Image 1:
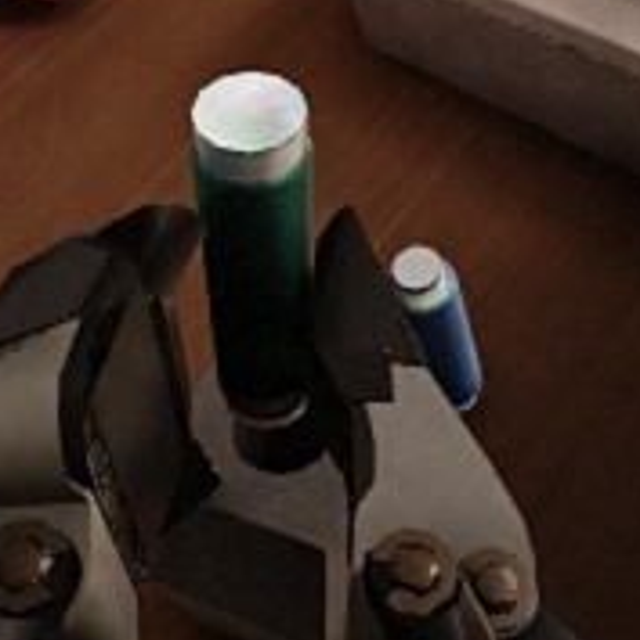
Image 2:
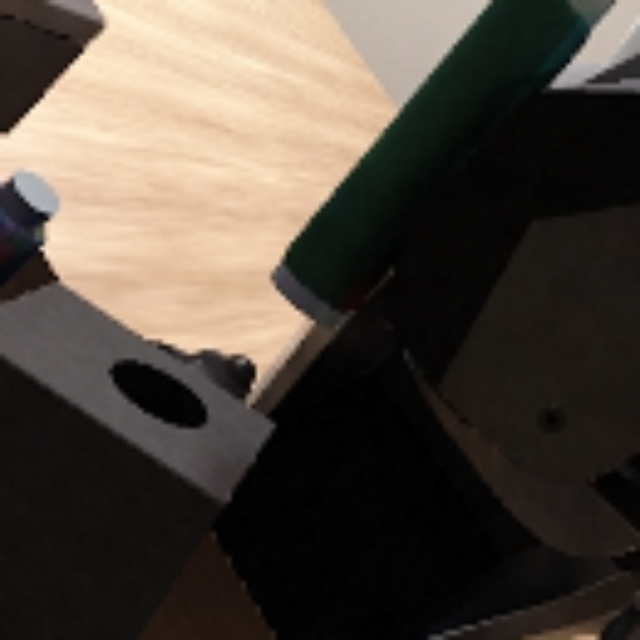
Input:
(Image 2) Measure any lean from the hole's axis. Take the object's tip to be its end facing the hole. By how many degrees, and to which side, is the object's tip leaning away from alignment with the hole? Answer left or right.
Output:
8 degrees, left
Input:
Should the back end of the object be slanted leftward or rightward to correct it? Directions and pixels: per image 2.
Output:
It should be slanted leftward.
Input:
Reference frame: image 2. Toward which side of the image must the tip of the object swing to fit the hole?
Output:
Right
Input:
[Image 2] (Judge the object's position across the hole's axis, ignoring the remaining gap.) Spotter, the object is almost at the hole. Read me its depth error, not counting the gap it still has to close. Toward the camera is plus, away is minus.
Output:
-2.7 mm
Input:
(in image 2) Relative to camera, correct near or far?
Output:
Near
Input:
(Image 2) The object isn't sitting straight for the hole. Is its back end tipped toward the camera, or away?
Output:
Away
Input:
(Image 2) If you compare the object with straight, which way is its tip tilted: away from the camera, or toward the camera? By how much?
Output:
Toward the camera, 3 degrees
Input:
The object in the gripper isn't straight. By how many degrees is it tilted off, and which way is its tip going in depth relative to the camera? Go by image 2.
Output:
3°, tip toward the camera
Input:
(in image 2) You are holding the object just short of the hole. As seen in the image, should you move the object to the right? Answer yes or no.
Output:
No
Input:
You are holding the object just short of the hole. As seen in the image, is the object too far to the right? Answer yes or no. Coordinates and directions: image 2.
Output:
Yes
